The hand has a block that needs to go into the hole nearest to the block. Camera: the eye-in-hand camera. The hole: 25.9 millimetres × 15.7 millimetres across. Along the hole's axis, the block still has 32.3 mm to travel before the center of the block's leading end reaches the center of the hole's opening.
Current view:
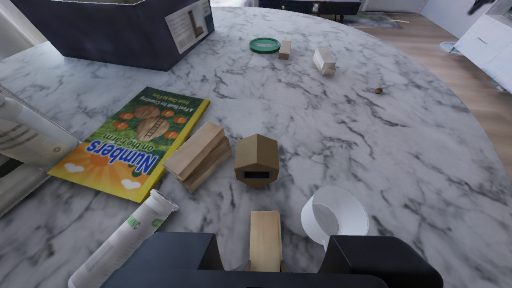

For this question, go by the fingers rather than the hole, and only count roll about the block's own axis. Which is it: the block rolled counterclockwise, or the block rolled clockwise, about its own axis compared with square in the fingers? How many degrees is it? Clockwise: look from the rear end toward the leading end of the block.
Counterclockwise, 13 deg
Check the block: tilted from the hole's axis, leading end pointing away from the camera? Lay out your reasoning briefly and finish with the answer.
If it were straight, the block would be seen about 77° from end-on
It's seen about 82° from end-on
Its rear end leans 82 - 77 = 5° away from the camera, so its leading end points toward the camera
So: No
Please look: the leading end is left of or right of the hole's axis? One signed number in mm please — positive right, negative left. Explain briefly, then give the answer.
Leading end at (265, 212), hole at (256, 175)
Gap along the axis ≈ 32.3 mm
Pushed straight in, it lands at (265, 180)
Its miss has a component of 8.2 px right
Scale that way ≈ 0.96 px/mm
Offset = 8.2 / 0.96 = 8.5 mm
So: 8.5
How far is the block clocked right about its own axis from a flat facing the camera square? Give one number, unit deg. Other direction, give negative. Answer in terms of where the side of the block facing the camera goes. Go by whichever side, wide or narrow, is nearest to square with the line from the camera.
-12
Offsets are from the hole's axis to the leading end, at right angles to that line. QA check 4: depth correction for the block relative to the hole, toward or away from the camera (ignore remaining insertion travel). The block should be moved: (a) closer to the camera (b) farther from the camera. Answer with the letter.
a
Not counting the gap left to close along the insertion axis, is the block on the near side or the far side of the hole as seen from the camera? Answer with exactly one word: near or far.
far
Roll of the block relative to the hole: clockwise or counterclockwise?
Counterclockwise
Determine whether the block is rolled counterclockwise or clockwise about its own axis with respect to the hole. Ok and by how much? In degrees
Counterclockwise, 15 deg
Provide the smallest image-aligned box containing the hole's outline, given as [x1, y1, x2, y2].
[243, 171, 270, 178]
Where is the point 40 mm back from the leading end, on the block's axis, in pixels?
(266, 264)
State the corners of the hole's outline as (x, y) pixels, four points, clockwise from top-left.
(243, 171), (270, 171), (269, 178), (244, 178)
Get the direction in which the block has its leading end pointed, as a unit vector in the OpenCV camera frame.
[0.02, -0.85, 0.52]
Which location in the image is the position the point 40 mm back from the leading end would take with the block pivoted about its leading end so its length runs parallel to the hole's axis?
(266, 265)
